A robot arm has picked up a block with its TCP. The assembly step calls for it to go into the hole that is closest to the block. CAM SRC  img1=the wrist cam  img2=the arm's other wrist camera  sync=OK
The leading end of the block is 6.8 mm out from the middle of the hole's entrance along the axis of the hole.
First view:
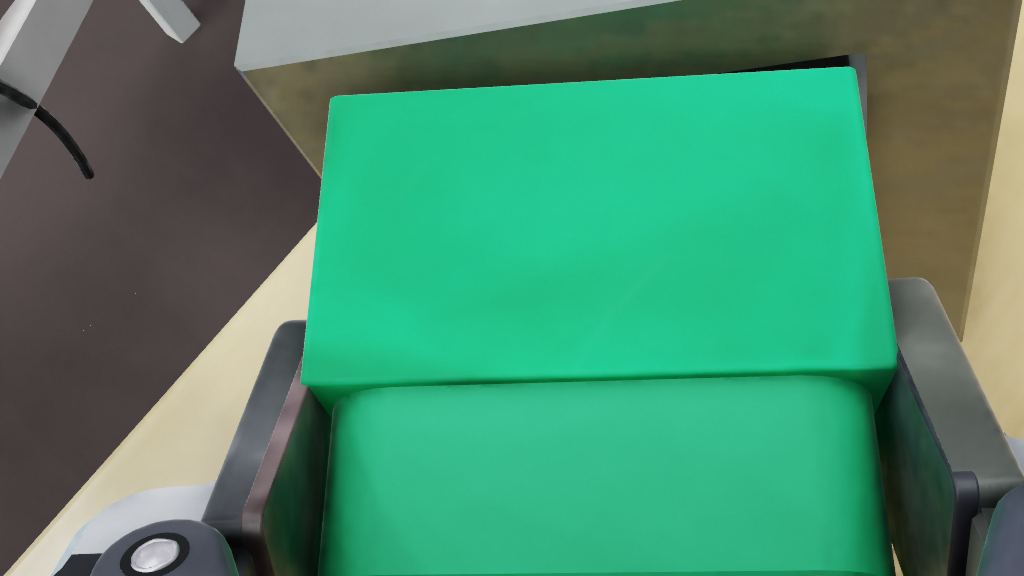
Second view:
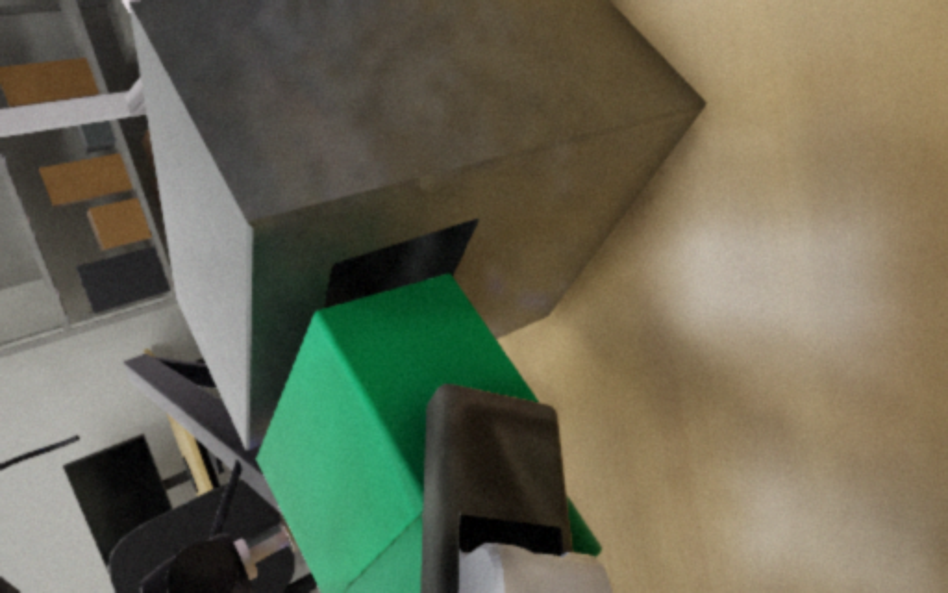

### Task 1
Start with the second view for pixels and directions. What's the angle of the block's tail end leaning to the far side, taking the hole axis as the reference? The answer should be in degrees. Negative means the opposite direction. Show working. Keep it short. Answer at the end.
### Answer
If it were straight, the block would be seen about 70° from end-on
It's seen about 70° from end-on
Its tail end leans 70 - 70 = 0°
So: 0
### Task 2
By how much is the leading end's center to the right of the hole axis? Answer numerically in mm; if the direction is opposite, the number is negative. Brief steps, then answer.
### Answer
Leading end at (345, 374), hole at (382, 324)
Gap along the axis ≈ 6.8 mm
Pushed straight in, it lands at (331, 349)
Its miss has a component of 56.6 px left
Scale that way ≈ 4.46 px/mm
Offset = 56.6 / 4.46 = 12.7 mm
So: -12.7
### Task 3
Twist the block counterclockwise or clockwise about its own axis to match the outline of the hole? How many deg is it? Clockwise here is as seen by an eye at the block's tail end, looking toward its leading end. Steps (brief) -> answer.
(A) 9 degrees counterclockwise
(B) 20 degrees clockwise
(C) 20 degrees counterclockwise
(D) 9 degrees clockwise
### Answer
Across its leading end, its midline runs from (279, 398) to (402, 353)
Matched to the hole, that would run from (278, 403) to (404, 348)
So it's rolled about 9° clockwise
So: A
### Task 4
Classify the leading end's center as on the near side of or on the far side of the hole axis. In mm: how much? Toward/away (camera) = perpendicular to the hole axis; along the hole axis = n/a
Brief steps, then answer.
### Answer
The second view: leading end at (345, 374), hole at (382, 324)
The first view: leading end at (592, 152), hole at (630, 158)
Let g be the gap along the axis, d the offset away from the second view's camera, and s the offset to the right in the second view
s ≈ -12.7 mm
In the second view it looks 5.4 mm out along the axis: 0.93 g + 0.38 d + 0.02 s = 5.4
In the first view it looks -4.9 mm across the axis (right is positive): -0.86 d + 0.5 s = -4.9
Solving: g = 6.8 mm, d = -1.7 mm
So: 1.7 mm to the near side
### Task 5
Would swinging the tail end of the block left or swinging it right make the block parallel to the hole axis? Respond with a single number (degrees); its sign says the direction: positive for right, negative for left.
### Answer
-1
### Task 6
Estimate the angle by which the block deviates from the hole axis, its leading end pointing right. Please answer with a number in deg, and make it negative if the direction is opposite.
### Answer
-1
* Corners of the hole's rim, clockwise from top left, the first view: (375, 123), (866, 51), (866, 192), (451, 239)
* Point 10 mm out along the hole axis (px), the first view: (631, 219)
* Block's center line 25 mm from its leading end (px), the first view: (596, 326)
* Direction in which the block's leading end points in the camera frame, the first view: [0.01, -0.89, 0.45]
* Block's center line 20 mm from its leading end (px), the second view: (389, 451)
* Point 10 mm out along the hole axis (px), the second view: (403, 359)
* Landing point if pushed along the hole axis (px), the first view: (592, 110)
